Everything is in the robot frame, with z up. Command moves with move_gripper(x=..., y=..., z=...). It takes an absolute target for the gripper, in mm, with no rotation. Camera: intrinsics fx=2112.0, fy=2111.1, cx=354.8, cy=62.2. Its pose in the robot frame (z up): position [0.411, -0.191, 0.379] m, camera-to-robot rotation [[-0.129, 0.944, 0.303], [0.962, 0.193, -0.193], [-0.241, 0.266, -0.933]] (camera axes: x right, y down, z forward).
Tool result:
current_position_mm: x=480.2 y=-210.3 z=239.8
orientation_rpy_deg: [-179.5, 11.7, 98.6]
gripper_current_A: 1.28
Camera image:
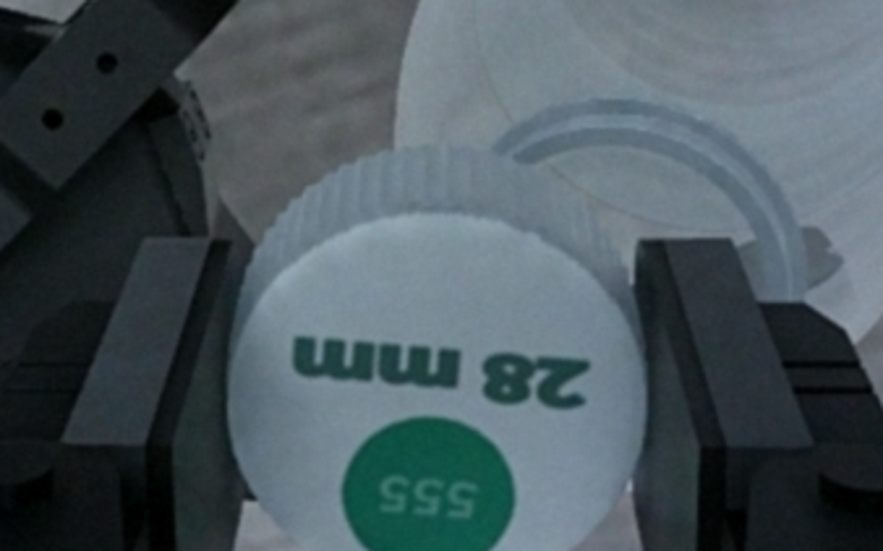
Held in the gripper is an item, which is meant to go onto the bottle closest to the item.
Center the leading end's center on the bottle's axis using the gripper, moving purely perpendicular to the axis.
move_gripper(x=483.3, y=-198.8, z=239.8)
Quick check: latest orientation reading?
[-179.5, 11.7, 98.6]
